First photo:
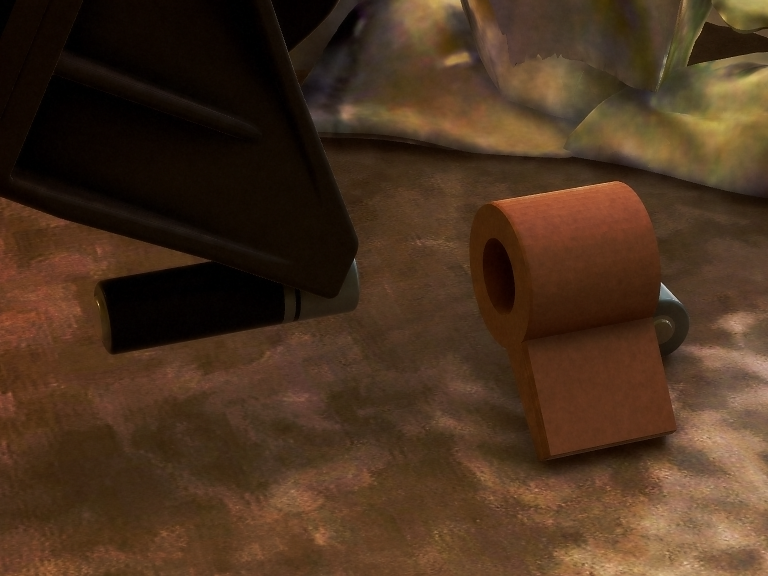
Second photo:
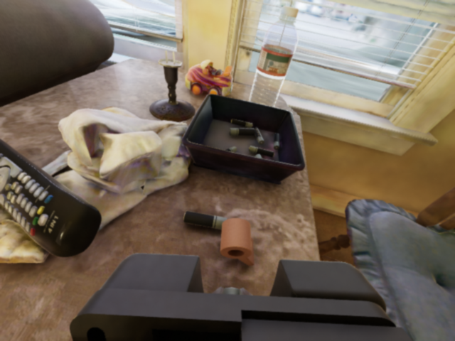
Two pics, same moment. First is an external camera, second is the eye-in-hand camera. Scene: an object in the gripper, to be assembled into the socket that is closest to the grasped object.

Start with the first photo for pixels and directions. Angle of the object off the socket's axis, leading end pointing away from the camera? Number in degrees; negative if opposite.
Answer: -1

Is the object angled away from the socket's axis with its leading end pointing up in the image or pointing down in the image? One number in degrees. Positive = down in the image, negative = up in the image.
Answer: 0
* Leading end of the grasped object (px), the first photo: x=353, y=273
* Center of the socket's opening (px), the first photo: x=498, y=276
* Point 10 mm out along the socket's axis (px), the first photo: x=451, y=285
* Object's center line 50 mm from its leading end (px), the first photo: x=100, y=319
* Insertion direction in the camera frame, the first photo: [0.93, -0.16, 0.33]
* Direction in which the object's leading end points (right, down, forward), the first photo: [0.93, -0.17, 0.31]
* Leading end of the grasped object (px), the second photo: x=231, y=287
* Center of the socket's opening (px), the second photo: x=235, y=253
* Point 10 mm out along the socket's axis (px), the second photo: x=235, y=264
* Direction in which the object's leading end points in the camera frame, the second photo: [0.06, -0.71, 0.70]
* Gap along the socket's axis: 28.9 mm
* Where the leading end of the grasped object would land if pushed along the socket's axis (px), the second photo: x=232, y=250
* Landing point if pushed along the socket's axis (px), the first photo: x=491, y=249

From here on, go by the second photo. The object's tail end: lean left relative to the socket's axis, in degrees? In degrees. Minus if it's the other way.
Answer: 1
